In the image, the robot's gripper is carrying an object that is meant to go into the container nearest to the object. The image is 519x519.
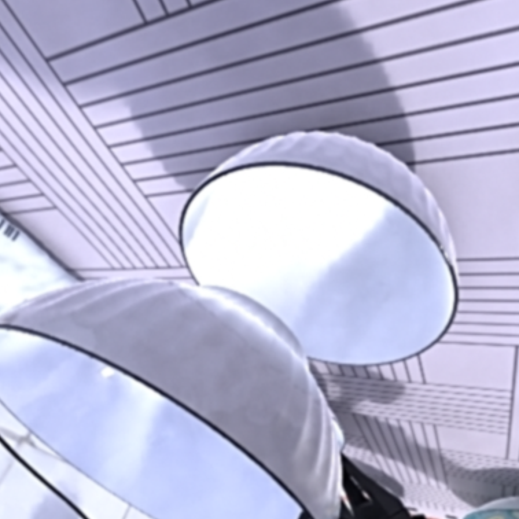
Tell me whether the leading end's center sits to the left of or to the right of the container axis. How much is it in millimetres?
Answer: left, 16.9 mm
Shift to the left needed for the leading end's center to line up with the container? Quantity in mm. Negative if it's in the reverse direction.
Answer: -16.9
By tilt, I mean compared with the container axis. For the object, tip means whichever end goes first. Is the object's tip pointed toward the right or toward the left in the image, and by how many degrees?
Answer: Toward the right, 10°
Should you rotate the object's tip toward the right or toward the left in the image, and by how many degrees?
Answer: Toward the left, 10°
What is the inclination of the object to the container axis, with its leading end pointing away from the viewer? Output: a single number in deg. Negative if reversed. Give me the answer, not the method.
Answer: 7
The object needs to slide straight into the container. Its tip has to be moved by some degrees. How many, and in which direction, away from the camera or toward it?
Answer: 7 degrees, toward the camera.
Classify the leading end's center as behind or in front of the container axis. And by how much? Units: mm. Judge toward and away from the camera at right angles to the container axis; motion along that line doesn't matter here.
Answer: in front, 7.5 mm
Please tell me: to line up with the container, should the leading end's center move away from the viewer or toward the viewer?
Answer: away
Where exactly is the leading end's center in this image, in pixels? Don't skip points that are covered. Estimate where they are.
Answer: x=240, y=347
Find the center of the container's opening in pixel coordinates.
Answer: x=311, y=289
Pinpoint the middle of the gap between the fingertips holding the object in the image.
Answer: x=325, y=518
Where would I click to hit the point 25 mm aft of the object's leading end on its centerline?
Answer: x=203, y=399
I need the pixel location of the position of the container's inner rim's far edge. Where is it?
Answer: x=282, y=348
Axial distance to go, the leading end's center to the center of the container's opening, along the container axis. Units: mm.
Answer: 40.8 mm
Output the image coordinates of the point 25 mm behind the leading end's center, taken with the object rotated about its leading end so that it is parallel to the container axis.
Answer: x=214, y=408
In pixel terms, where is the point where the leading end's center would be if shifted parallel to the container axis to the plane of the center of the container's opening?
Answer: x=277, y=262
